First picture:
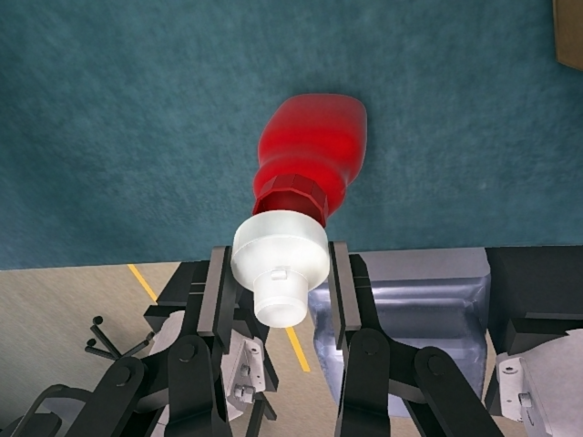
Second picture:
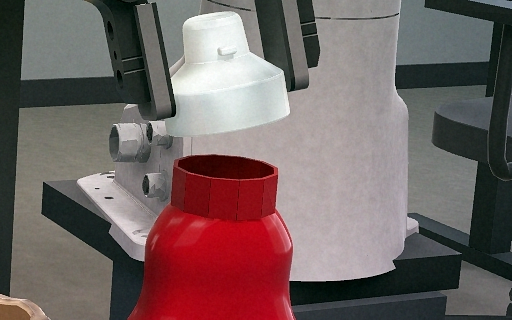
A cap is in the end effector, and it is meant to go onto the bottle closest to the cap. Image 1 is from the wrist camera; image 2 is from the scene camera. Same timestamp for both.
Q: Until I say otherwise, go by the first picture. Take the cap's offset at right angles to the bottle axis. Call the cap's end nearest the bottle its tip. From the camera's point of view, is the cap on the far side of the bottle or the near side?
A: The far side
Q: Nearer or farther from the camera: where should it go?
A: nearer
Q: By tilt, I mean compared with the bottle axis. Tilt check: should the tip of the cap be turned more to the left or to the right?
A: right
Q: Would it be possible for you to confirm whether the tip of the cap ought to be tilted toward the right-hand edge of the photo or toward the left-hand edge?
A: It ought to be tilted toward the right-hand edge.
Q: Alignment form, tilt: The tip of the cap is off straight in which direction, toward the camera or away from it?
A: The tip is off straight by 4° toward the camera.
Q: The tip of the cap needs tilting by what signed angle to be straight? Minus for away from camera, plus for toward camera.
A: -4°
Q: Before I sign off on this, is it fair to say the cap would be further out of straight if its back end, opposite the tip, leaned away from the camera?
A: Yes
